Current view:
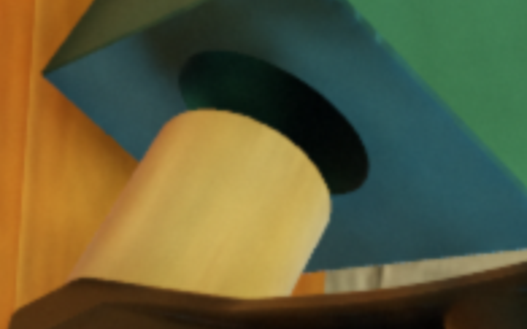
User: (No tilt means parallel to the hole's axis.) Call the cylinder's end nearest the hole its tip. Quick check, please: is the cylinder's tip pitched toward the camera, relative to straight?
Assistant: No
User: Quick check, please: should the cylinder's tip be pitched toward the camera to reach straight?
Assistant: Yes
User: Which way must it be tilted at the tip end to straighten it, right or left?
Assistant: right
